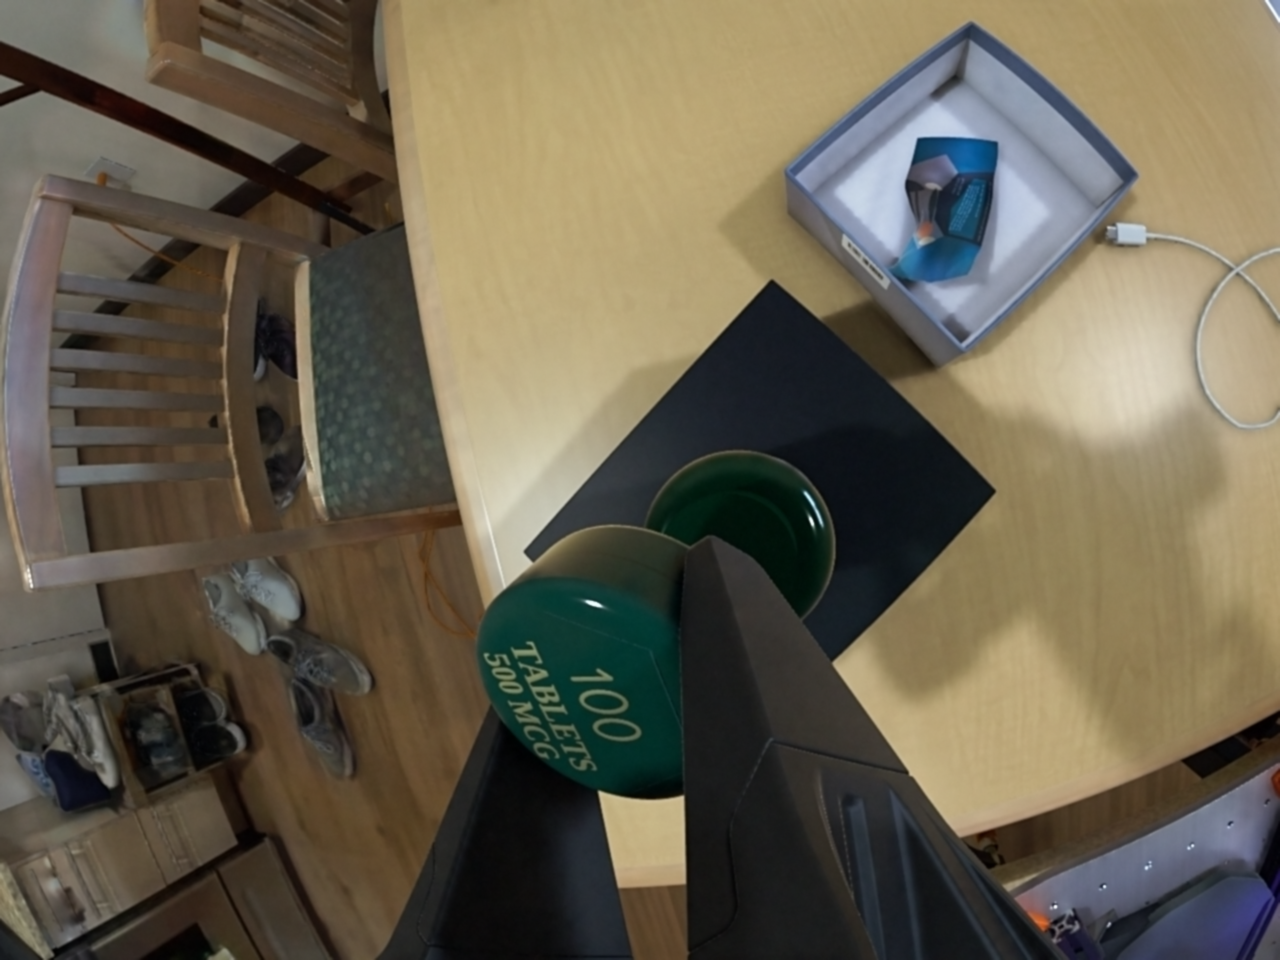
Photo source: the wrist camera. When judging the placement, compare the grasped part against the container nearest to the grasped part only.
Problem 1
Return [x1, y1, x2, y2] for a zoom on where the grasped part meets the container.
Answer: [560, 360, 1010, 810]
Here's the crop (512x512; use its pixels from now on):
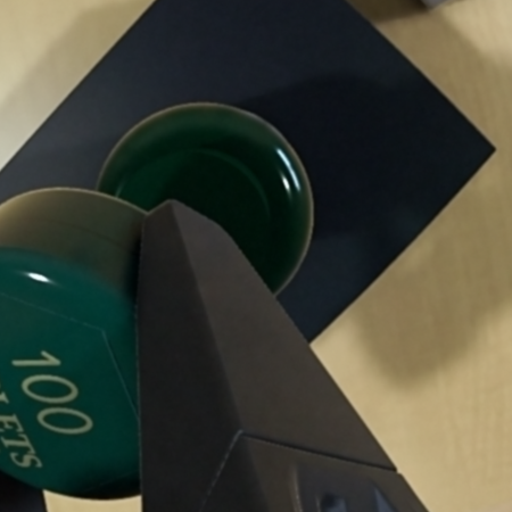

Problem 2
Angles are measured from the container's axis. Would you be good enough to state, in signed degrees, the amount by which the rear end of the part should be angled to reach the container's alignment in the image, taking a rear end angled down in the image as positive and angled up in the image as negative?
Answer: -21°

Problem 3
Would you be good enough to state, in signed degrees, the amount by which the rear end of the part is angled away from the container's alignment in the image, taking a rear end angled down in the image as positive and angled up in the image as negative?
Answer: +21°
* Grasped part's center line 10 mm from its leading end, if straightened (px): (73, 334)
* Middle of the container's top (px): (188, 232)

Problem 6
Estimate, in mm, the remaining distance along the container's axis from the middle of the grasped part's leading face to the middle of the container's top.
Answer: Can't tell exactly when looking along the axis: about 35 to 50 mm. A side view would help.
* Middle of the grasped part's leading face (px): (92, 314)

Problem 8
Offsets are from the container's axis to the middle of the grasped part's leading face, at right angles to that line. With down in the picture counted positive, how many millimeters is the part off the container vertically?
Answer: 5.3 mm

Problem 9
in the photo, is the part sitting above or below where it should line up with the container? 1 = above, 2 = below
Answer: 2
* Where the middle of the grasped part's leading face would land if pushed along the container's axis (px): (145, 258)
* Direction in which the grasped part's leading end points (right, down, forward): [0.38, -0.38, 0.84]

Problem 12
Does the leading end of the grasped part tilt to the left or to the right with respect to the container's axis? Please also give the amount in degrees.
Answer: 9° right

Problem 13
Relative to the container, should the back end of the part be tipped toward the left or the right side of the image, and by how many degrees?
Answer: Toward the right side, 9 degrees
